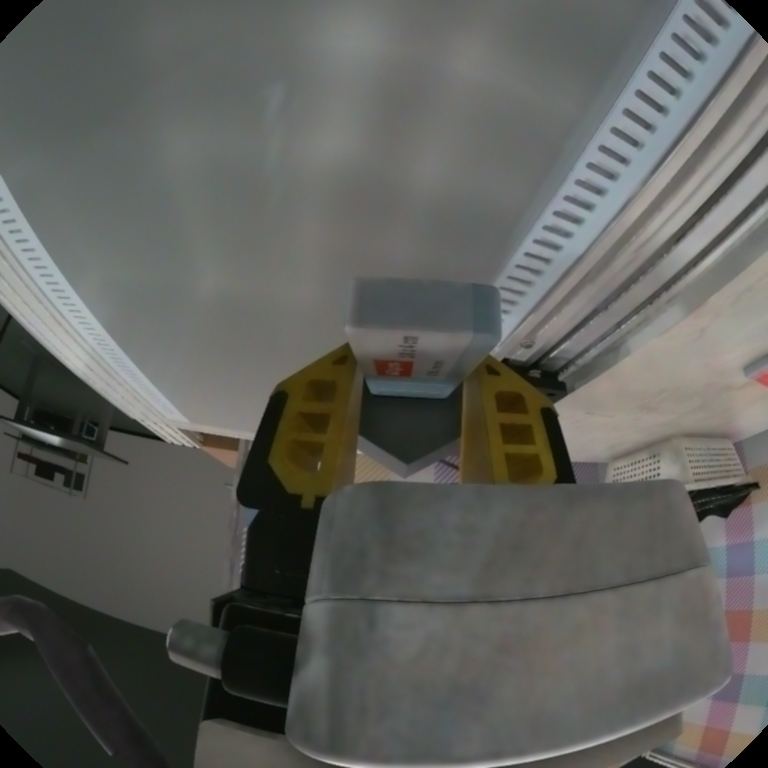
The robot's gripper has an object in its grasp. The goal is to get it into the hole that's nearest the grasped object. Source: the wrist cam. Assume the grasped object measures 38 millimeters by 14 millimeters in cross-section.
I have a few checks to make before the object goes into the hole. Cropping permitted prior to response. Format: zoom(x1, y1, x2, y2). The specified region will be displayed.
zoom(270, 240, 580, 550)
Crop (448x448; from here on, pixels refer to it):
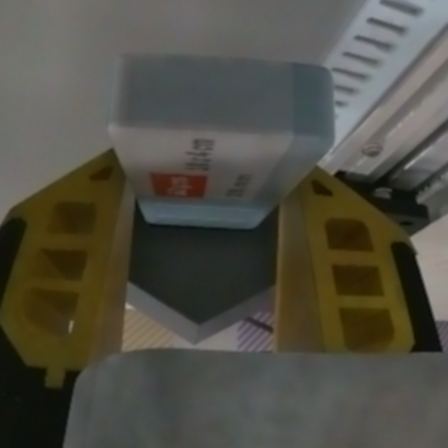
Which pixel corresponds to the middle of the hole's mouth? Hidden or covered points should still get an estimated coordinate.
[202, 209]
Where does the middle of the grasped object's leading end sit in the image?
[201, 206]
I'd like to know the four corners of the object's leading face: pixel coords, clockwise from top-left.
[151, 184], [253, 190], [252, 229], [148, 223]
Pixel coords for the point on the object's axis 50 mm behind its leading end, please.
[209, 170]
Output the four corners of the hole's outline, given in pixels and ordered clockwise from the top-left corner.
[148, 187], [256, 192], [257, 231], [145, 226]
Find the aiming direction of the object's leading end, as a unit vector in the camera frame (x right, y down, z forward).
[0.03, 0.18, 0.98]
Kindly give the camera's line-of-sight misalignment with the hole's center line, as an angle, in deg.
24 degrees
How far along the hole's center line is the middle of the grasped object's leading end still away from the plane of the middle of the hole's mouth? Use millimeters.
1.5 mm
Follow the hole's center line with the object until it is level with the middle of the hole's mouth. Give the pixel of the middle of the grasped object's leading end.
[201, 208]
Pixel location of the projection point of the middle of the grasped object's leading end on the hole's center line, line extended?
[202, 207]
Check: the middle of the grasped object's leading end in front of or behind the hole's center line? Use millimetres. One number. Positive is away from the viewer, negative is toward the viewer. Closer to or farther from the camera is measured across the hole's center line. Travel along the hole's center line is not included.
+0.3
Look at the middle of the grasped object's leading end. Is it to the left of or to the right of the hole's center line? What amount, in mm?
Left, 0.3 mm
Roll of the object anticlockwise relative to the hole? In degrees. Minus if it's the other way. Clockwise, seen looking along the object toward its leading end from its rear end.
-1
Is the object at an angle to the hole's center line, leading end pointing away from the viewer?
Yes
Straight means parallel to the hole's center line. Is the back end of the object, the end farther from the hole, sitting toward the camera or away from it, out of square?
Toward the camera
